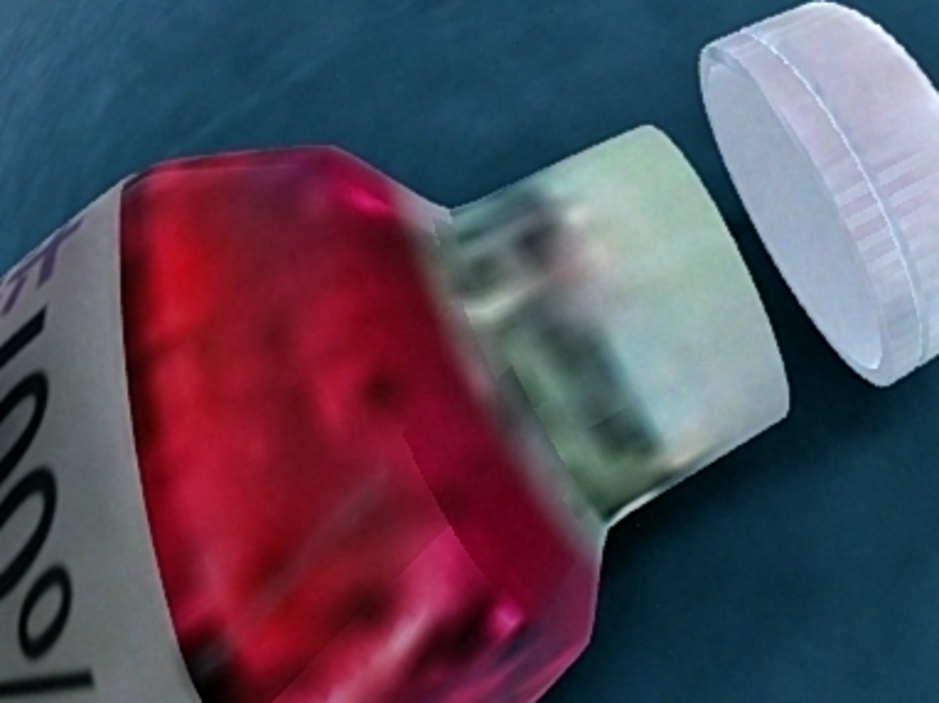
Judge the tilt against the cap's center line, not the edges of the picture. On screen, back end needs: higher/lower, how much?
Lower, 2°
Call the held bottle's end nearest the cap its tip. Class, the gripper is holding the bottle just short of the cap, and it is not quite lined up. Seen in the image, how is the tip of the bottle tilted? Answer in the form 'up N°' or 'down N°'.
down 2°
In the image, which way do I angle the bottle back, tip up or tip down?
Tip up
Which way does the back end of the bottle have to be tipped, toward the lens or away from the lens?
Away from the lens
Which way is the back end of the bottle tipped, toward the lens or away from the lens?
Toward the lens
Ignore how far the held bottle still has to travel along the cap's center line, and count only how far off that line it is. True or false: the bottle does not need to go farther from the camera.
True
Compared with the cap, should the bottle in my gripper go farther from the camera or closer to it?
It should go closer to the camera.
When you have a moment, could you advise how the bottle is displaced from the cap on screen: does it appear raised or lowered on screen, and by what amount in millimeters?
Lowered, 1 mm
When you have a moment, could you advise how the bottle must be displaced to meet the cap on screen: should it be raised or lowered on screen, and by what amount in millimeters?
Raised, 1 mm
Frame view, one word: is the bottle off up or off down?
down
